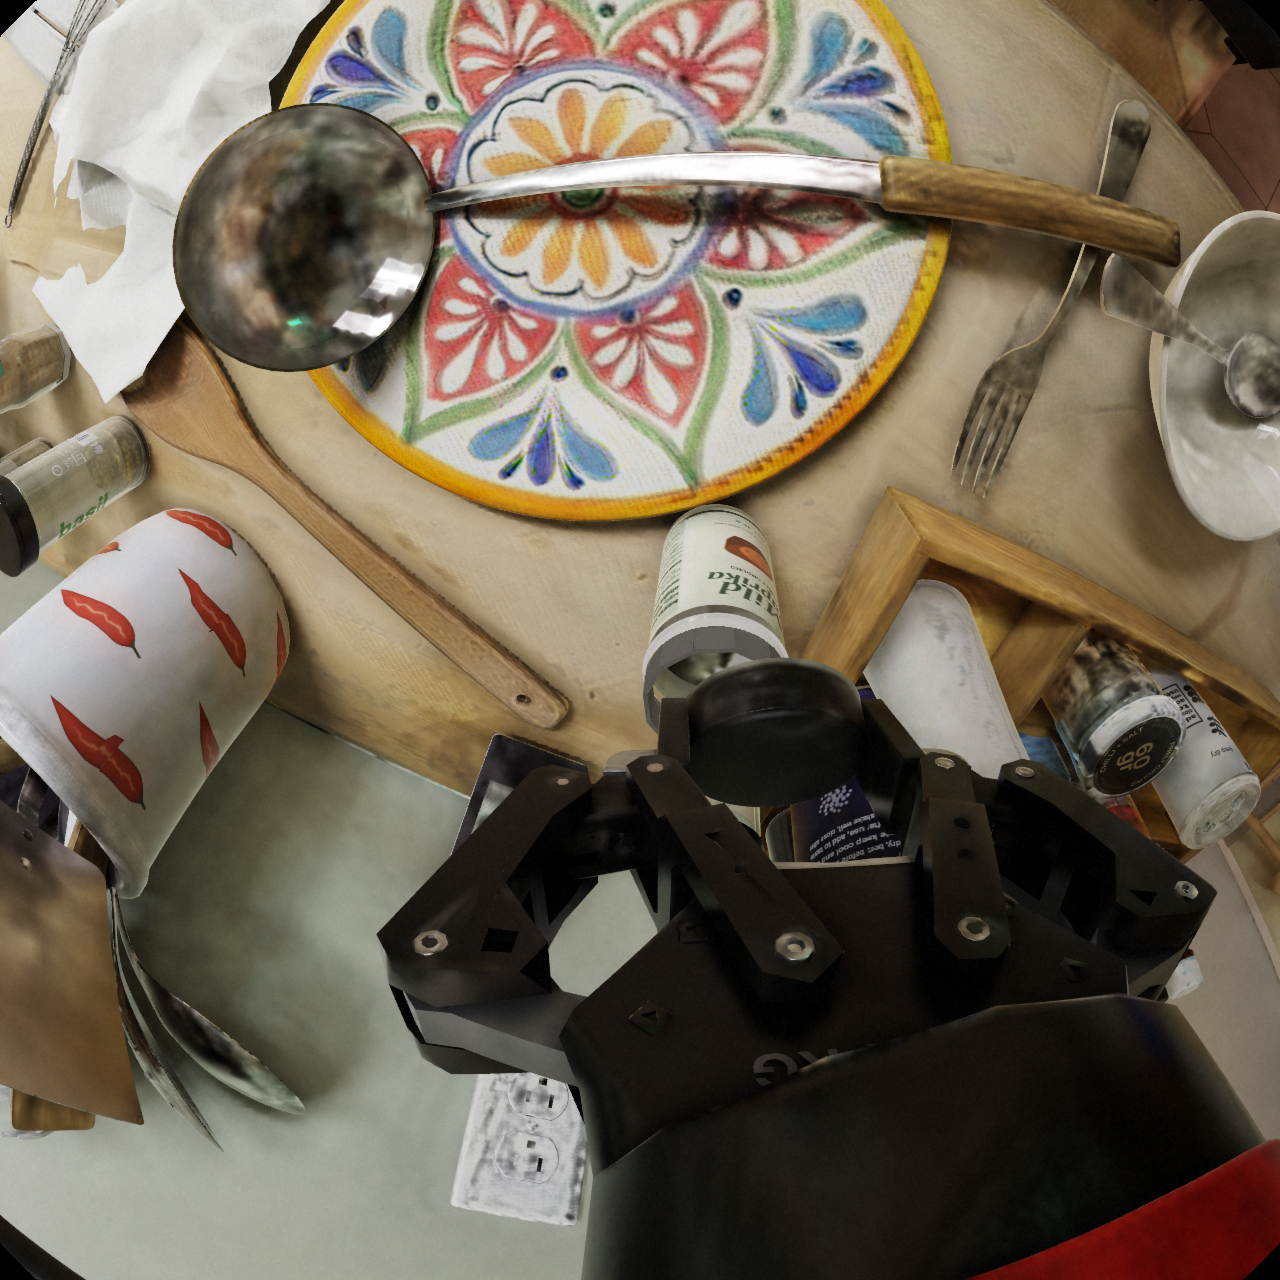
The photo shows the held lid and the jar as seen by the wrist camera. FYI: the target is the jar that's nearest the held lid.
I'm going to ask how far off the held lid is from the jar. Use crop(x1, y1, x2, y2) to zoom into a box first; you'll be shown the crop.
crop(510, 470, 970, 930)
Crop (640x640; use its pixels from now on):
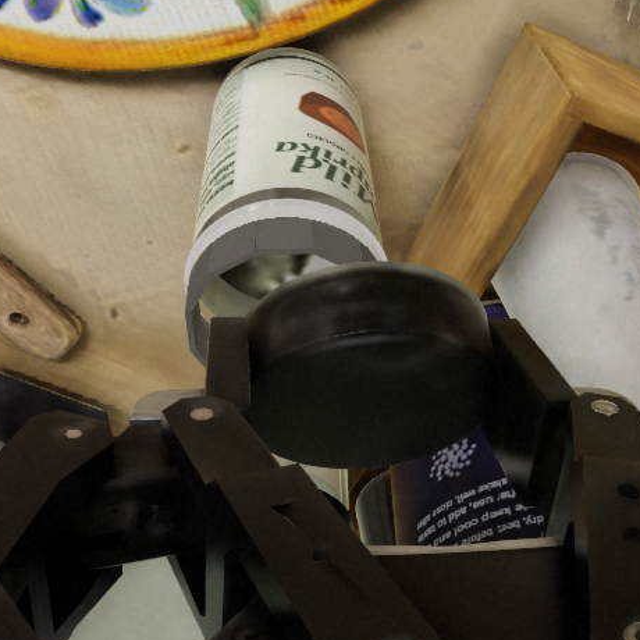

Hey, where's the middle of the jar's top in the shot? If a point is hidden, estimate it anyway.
(287, 330)

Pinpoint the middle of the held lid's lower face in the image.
(362, 343)

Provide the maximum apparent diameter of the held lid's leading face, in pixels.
253 px

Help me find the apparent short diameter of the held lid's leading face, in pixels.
147 px

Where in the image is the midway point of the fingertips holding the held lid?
(360, 356)

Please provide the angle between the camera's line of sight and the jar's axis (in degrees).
42°

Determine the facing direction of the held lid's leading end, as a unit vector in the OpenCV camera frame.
[0.04, -0.73, 0.68]

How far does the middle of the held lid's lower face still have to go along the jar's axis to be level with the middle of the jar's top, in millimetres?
12.5 mm

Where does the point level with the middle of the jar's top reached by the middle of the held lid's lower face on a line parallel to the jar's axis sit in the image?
(358, 303)

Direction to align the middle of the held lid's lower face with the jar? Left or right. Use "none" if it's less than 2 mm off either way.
Left

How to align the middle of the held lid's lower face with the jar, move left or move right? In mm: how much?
Left, 15.8 mm

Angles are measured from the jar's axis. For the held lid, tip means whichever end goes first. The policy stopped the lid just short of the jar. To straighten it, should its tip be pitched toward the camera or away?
Its tip should be pitched away from the camera.

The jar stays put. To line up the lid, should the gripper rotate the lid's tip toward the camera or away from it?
Rotate the tip 12° away from the camera.

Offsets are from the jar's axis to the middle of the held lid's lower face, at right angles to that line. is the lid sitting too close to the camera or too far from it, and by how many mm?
too close to the camera, 6.5 mm
